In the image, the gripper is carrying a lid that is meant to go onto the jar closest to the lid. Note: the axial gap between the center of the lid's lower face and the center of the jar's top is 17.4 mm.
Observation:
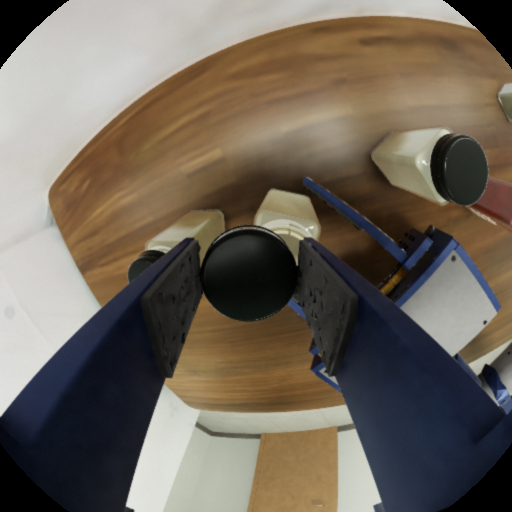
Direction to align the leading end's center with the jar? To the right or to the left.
right

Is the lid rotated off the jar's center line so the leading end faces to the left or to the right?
left

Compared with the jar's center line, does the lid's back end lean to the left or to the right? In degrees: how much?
right, 8.6 deg

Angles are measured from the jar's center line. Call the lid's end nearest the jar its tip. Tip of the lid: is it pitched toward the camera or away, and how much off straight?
Away, 15.4°

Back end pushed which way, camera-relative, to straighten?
Away from the camera.
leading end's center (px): (248, 270)
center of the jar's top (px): (281, 262)
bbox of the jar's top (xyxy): [248, 229, 315, 289]
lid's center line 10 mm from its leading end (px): (249, 277)
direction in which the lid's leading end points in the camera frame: [-0.05, -0.23, 0.97]
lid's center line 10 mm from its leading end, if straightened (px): (244, 282)
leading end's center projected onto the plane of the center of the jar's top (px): (254, 253)
